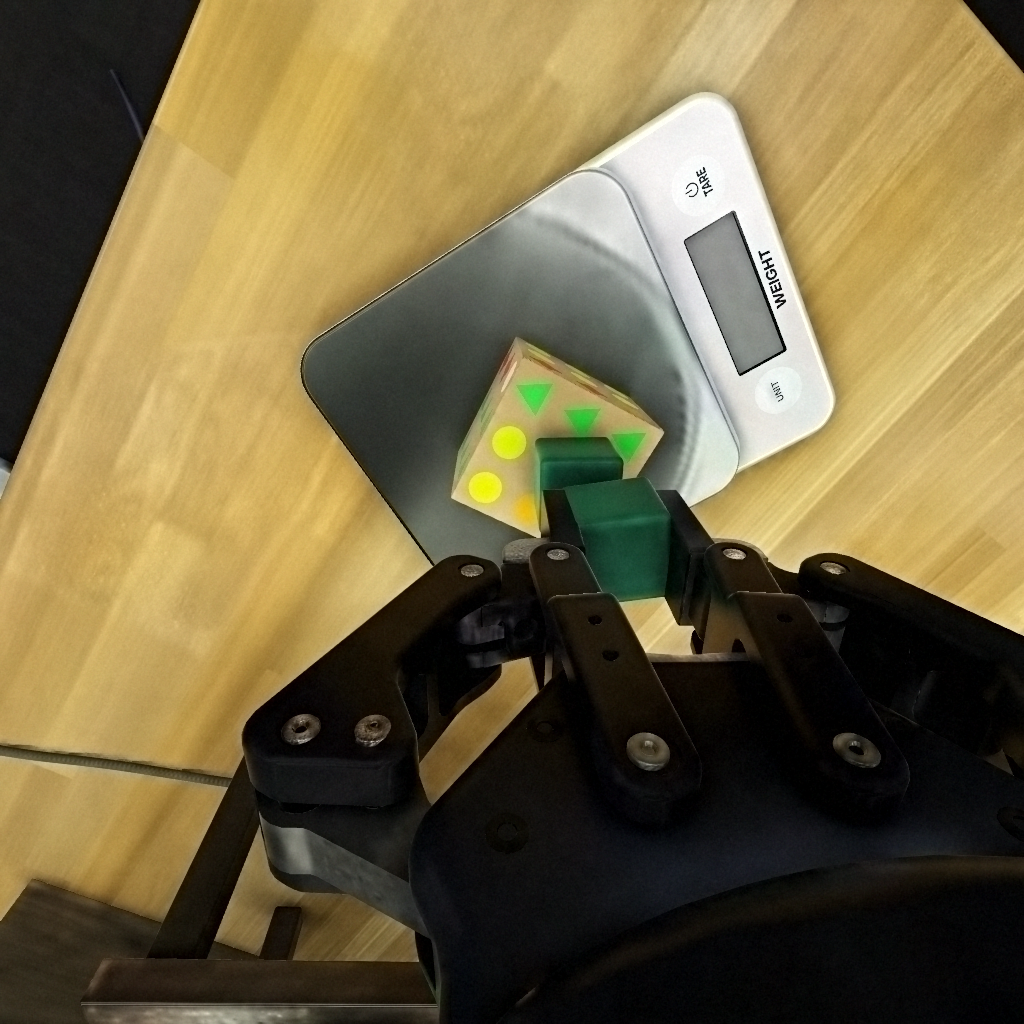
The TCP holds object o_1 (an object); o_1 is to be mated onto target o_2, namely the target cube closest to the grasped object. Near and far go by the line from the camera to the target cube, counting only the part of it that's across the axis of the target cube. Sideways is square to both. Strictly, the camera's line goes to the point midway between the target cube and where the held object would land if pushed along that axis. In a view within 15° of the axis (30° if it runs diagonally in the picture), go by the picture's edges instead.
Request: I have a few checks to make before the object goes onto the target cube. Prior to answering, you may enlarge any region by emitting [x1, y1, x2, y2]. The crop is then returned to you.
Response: [510, 390, 710, 590]
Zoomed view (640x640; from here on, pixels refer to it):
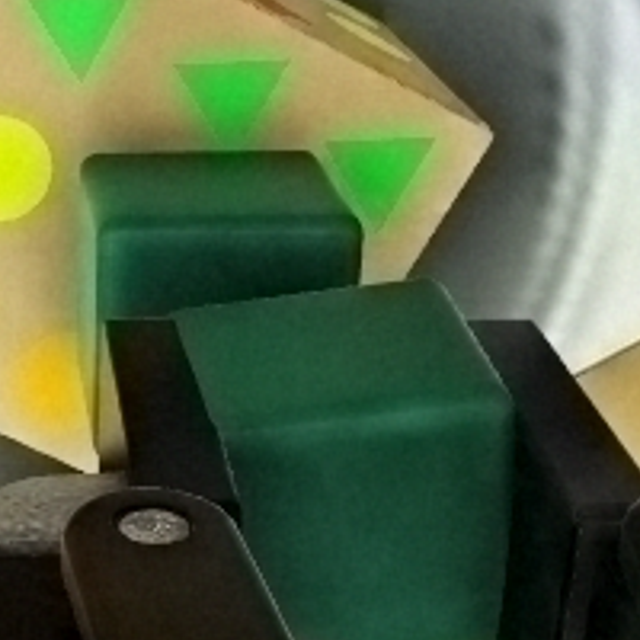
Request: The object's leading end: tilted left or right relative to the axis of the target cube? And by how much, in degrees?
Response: Right, 1°
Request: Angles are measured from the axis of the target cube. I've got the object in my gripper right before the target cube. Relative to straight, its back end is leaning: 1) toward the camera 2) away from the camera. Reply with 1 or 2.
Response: 2
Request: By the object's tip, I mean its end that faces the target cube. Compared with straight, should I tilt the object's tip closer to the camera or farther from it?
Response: Farther from the camera.
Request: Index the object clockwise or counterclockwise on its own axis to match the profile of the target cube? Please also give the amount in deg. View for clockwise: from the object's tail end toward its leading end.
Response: Clockwise, 8°
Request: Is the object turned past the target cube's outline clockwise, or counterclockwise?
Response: counterclockwise
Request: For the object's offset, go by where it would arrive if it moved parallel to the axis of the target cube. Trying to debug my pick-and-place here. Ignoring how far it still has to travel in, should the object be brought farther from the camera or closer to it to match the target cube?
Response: Closer
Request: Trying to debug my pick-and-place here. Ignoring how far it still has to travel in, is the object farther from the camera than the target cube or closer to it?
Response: Farther
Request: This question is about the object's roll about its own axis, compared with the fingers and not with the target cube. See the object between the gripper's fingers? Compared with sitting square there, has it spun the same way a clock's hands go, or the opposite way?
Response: It has spun the opposite way to a clock's hands, by 8°.
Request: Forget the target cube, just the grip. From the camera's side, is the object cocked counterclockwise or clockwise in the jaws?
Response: counterclockwise
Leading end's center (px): [307, 413]
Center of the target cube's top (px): [227, 348]
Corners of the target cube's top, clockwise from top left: [100, 225], [367, 222], [348, 463], [95, 467]
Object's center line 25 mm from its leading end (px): [359, 551]
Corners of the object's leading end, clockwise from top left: [156, 306], [440, 268], [449, 514], [183, 549]
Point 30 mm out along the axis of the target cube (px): [280, 485]
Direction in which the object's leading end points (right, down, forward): [-0.02, -0.43, 0.90]
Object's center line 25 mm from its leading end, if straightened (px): [364, 540]
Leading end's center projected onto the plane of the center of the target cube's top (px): [287, 369]
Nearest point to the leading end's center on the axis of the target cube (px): [244, 391]
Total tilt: 2°
